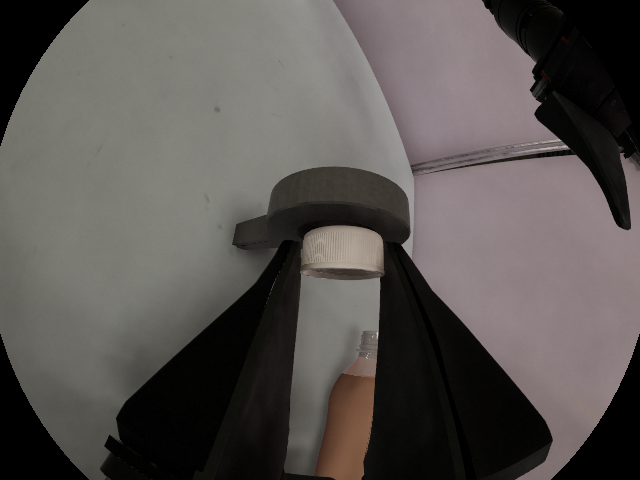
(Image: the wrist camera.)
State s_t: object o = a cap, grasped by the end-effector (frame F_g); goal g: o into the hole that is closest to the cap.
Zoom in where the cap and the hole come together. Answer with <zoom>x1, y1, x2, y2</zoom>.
<zoom>280, 160, 470, 350</zoom>
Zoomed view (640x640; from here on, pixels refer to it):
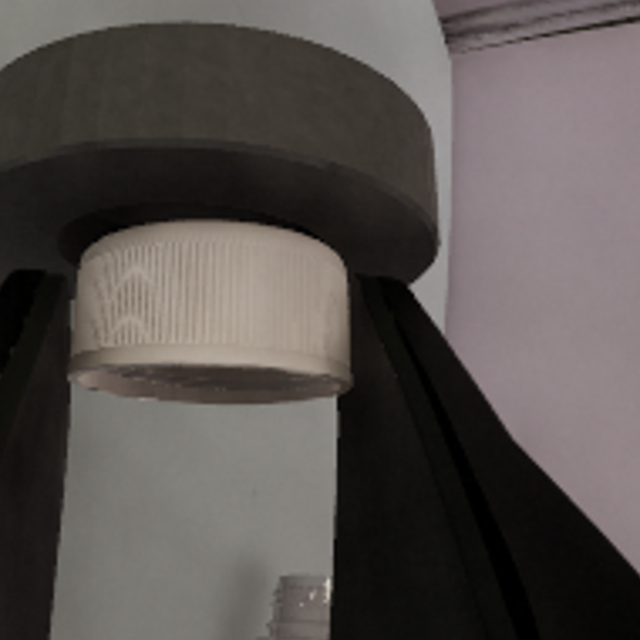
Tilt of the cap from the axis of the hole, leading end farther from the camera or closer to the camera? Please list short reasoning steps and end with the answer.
If it were straight, the cap would be seen about 71° from end-on
It's seen about 73° from end-on
Its tail end leans 73 - 71 = 2° farther from the camera, so its leading end points closer to the camera
Answer: closer
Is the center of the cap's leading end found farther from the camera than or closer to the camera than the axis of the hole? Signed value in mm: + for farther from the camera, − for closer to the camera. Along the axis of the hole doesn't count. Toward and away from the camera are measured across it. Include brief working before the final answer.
Leading end at [213, 261], hole at [193, 258]
Gap along the axis ≈ 1.9 mm
Pushed straight in, it lands at [214, 245]
Its miss has a component of 13.6 px closer to the camera
Scale that way ≈ 2.98 px/mm
Offset = 13.6 / 2.98 = 4.6 mm
Answer: -4.6
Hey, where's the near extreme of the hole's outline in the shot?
[194, 203]
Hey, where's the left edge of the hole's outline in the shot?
[57, 249]
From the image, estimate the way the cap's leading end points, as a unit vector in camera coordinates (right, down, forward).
[0.06, -0.96, 0.28]
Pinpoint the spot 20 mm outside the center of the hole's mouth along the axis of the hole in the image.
[181, 429]
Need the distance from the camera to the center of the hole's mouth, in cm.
9.0 cm
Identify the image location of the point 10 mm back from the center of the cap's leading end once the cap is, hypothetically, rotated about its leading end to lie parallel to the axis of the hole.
[207, 350]
